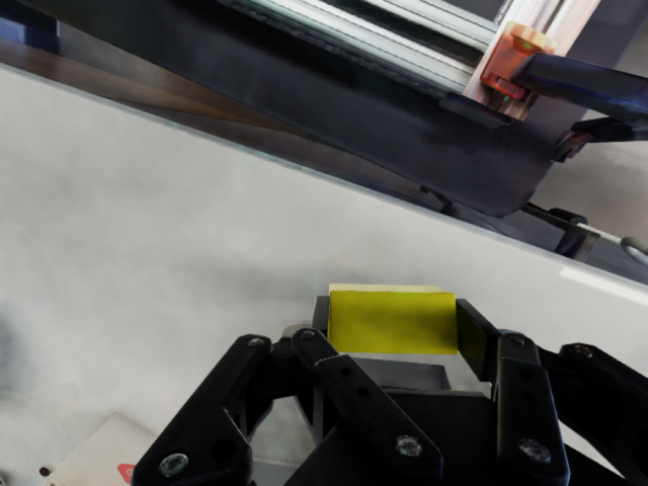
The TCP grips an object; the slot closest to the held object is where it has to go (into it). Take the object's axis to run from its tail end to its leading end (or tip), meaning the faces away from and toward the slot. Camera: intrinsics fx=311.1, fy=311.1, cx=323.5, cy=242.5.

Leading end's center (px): (387, 344)
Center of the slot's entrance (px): (387, 378)
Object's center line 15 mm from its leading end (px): (388, 315)
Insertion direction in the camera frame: [0.03, 0.96, 0.28]
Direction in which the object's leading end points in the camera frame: [-0.02, 1.00, -0.02]
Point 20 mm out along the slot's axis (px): (388, 345)
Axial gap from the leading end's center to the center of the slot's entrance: 19 mm
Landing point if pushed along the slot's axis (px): (386, 375)
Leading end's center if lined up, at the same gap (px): (388, 347)
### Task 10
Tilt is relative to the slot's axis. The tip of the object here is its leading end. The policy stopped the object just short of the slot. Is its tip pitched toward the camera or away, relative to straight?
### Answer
Its tip is pitched toward the camera.
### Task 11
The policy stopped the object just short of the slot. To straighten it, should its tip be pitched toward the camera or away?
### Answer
Its tip should be pitched away from the camera.
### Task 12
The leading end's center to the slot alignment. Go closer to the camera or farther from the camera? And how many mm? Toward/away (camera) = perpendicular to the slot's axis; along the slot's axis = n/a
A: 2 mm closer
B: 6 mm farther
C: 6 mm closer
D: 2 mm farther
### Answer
A
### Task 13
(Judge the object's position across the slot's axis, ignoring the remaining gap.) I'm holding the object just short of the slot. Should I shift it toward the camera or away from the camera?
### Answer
I should shift it toward the camera.
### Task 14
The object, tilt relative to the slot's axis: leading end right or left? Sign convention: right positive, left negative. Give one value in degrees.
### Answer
1
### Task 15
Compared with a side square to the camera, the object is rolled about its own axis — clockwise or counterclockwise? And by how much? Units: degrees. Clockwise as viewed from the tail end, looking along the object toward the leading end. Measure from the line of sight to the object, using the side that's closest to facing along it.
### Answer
11 degrees counterclockwise
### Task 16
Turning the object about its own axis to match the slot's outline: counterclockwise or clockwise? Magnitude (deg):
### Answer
9 degrees clockwise
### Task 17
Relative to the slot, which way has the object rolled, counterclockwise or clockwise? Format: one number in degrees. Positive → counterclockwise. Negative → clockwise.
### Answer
9
